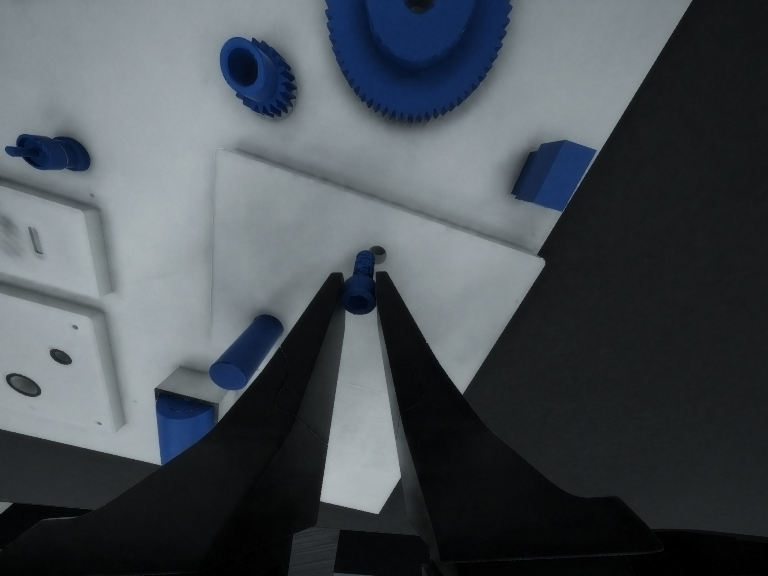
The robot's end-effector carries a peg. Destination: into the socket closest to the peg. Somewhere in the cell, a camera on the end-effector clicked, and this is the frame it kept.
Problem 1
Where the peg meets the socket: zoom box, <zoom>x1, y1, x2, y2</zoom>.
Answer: <zoom>310, 210, 410, 310</zoom>
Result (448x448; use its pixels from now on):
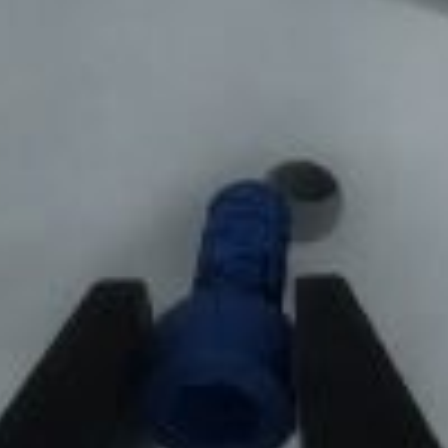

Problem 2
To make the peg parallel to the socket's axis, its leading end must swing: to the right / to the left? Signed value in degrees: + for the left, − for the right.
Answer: -5

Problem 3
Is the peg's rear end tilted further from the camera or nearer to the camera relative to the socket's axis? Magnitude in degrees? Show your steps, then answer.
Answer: If it were straight, the peg would be seen about 19° from end-on
It's seen about 33° from end-on
Its rear end leans 33 - 19 = 14° further from the camera, so its leading end points nearer to the camera
=> 14° further

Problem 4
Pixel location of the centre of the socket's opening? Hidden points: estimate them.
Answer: [299, 202]

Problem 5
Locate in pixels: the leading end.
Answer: [250, 212]

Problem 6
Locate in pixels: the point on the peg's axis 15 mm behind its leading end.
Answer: [235, 306]

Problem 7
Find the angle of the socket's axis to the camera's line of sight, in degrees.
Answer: 18

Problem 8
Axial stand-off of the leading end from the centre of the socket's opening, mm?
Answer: 7.9 mm

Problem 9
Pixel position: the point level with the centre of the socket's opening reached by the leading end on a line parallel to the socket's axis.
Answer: [258, 189]
